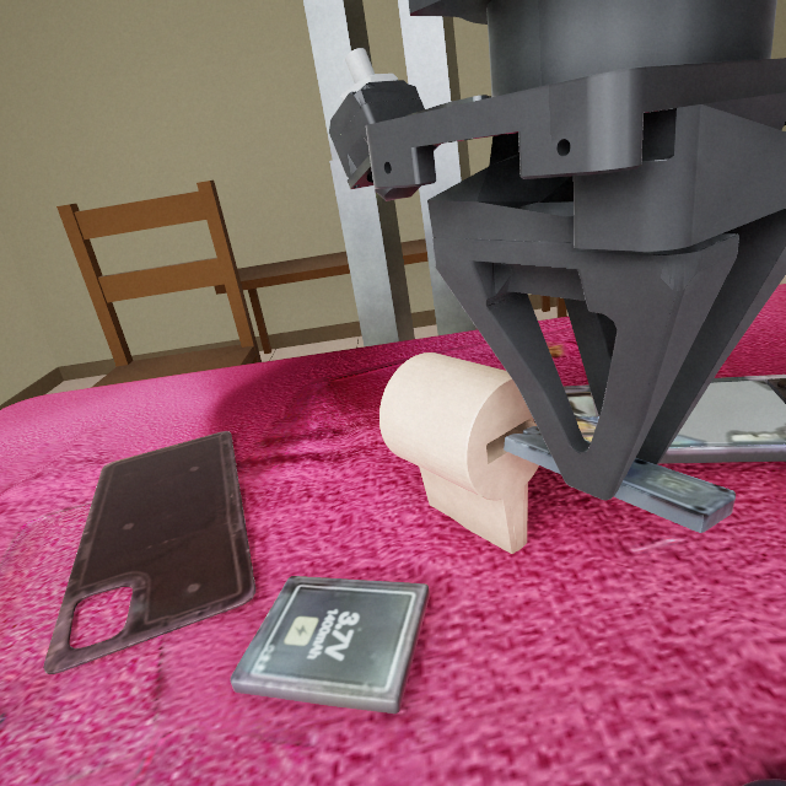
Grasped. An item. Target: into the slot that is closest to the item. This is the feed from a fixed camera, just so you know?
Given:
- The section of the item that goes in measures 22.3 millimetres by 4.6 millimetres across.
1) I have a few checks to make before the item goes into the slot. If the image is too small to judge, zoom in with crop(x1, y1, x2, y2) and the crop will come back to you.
crop(416, 250, 786, 620)
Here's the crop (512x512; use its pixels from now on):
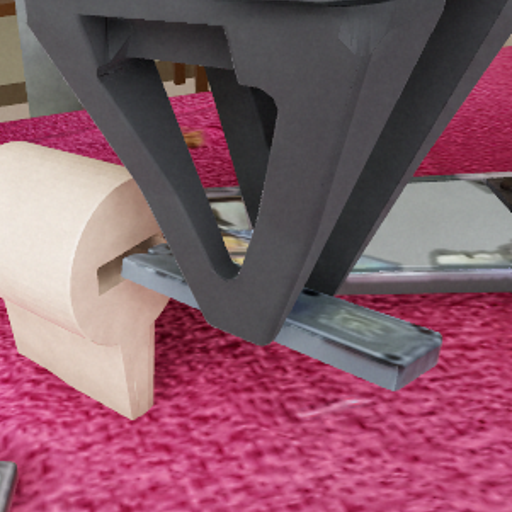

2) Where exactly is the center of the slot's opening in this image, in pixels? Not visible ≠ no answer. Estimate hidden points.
[132, 261]

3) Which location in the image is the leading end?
[143, 256]

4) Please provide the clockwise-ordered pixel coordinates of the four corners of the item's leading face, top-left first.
[119, 254], [168, 240], [166, 257], [117, 272]

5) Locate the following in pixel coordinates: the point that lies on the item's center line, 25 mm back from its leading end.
[231, 289]

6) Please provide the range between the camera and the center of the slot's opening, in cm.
20.3 cm

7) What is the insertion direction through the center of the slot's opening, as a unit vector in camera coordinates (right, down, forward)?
[-0.62, -0.22, 0.75]

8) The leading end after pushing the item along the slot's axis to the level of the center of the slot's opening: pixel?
[130, 251]

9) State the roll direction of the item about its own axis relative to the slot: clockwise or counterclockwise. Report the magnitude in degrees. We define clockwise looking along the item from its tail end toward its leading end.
13 degrees clockwise

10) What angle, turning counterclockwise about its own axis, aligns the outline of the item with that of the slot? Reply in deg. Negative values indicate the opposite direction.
+13

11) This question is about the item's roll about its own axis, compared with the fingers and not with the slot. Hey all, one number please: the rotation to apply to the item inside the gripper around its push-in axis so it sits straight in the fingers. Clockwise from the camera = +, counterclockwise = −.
-11°

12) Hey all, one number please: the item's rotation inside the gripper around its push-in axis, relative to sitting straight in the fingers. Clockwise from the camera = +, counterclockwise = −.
11°

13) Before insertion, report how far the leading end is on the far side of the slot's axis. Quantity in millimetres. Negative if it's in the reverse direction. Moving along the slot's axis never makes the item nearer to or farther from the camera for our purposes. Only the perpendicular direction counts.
-2.1

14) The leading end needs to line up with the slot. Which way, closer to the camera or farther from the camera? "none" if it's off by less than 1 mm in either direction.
farther
